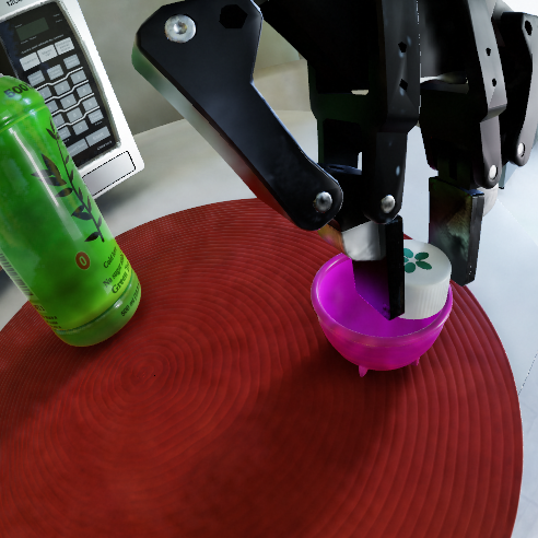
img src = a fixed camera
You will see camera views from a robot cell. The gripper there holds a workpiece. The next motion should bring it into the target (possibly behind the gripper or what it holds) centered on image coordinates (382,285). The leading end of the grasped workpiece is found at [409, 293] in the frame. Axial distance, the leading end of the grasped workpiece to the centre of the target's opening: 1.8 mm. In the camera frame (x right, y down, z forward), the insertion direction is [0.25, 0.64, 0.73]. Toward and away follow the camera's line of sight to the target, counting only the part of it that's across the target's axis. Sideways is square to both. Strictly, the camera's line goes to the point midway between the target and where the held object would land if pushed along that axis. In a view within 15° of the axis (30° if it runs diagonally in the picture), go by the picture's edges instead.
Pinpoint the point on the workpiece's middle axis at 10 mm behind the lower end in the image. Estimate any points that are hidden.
[411, 273]
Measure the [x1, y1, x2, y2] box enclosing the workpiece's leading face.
[372, 270, 445, 320]
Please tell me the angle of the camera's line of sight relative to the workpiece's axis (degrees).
49
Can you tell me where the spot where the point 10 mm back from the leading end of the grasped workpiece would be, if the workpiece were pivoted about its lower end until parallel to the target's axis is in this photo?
[411, 273]
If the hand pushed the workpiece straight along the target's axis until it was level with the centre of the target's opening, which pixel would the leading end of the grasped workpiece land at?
[409, 296]
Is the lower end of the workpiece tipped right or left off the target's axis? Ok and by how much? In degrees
0°
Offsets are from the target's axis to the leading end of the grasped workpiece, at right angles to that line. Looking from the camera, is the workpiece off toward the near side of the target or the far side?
Near side
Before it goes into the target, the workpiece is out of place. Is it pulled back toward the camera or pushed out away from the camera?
Pulled back
